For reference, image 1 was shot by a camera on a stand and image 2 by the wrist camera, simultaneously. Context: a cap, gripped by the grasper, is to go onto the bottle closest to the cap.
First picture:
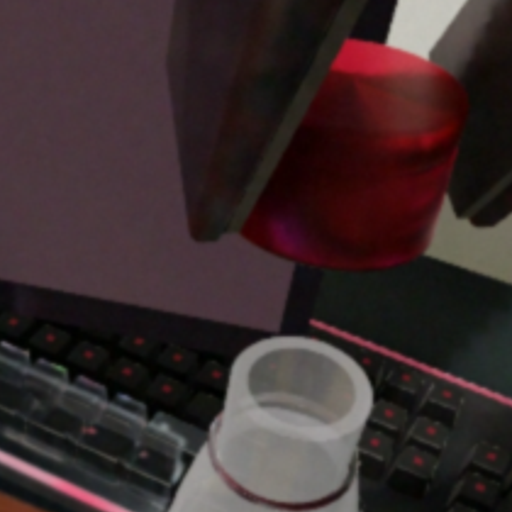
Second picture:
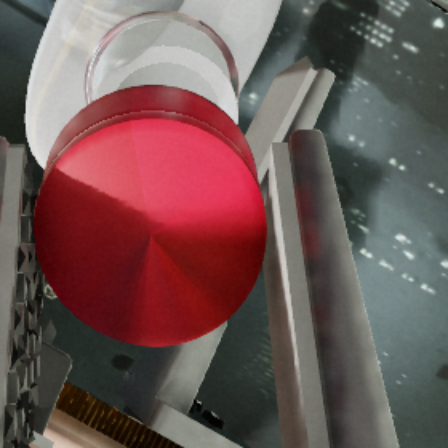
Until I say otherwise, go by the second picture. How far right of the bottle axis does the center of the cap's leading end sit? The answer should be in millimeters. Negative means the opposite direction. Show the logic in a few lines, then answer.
Leading end at (151, 191), bottle at (164, 116)
Gap along the axis ≈ 34.8 mm
Pushed straight on, it lands at (147, 112)
Its miss has a component of 17.3 px left
Scale that way ≈ 5.87 px/mm
Offset = 17.3 / 5.87 = 2.9 mm
So: -2.9
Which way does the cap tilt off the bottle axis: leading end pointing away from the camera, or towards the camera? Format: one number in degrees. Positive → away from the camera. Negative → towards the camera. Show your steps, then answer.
Leading end at (151, 191)
10 mm back along its center line: (151, 214)
If it were straight, that would be at (153, 220)
The difference has a component of 6.0 px towards the camera
At about 7.13 px/mm, that's 6.0 / 7.13 = 0.8 mm
Its back end leans asin(0.8 / 10) = 5° that way, so its leading end points away from the camera
So: +5
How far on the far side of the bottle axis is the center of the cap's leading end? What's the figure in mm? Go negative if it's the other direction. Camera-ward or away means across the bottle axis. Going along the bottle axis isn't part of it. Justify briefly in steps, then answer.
The second picture: leading end at (151, 191), bottle at (164, 116)
The first picture: leading end at (329, 210), bottle at (301, 385)
Let g be the gap along the axis, d the offset away from the second picture's camera, and s the offset to the right in the second picture
s ≈ -3.0 mm
In the second picture it looks 10.1 mm out along the axis: 0.32 g + 0.95 d + 0.02 s = 10.1
In the first picture it looks 24.6 mm out along the axis: 0.72 g - 0.59 d + 0.36 s = 24.6
Solving: g = 34.8 mm, d = -1.0 mm
So: -1.0
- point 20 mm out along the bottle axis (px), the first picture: (327, 295)
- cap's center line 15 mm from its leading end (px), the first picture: (350, 103)
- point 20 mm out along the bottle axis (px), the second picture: (169, 158)
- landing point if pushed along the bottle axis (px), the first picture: (284, 383)
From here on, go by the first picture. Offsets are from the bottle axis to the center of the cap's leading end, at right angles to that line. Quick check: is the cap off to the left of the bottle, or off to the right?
It's off to the left.
